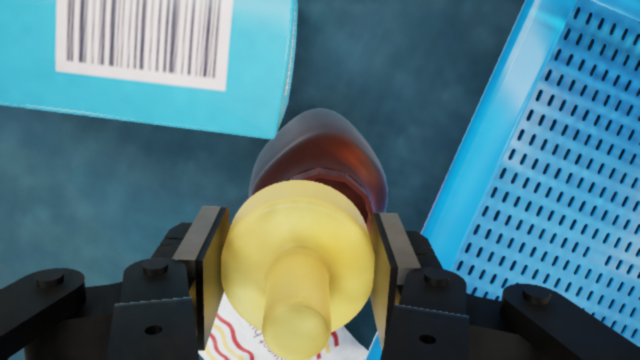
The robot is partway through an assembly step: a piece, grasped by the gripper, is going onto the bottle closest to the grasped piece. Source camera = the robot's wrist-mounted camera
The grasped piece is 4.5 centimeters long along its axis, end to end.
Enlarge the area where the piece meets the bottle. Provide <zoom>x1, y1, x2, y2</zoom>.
<zoom>120, 60, 420, 360</zoom>
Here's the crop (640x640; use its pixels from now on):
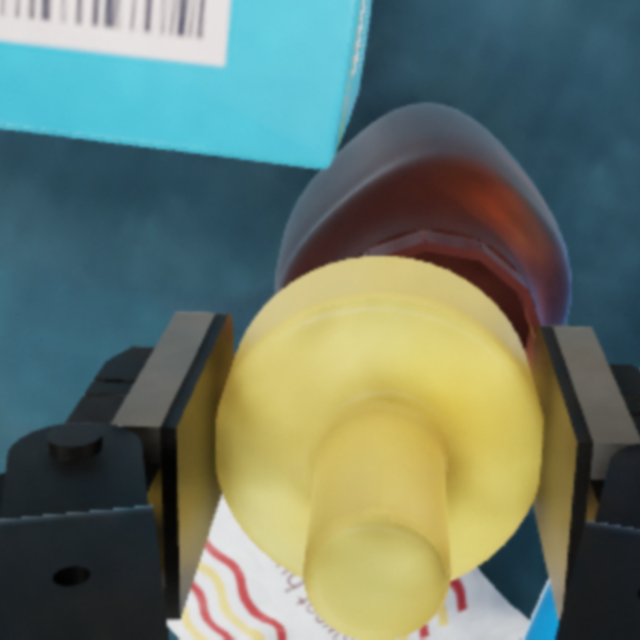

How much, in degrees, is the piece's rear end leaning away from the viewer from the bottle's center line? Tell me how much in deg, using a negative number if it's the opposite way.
6

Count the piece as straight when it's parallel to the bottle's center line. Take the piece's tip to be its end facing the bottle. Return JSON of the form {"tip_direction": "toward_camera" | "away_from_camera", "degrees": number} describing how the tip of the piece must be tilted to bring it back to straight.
{"tip_direction": "away_from_camera", "degrees": 6}

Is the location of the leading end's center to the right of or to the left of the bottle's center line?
left

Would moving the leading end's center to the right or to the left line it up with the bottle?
right
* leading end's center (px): [381, 399]
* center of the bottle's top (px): [433, 354]
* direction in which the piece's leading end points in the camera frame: [-0.03, -0.29, 0.96]
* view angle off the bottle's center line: 16 degrees
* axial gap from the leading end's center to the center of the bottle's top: 22 mm
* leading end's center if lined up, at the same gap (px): [441, 398]
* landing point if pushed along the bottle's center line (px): [380, 355]
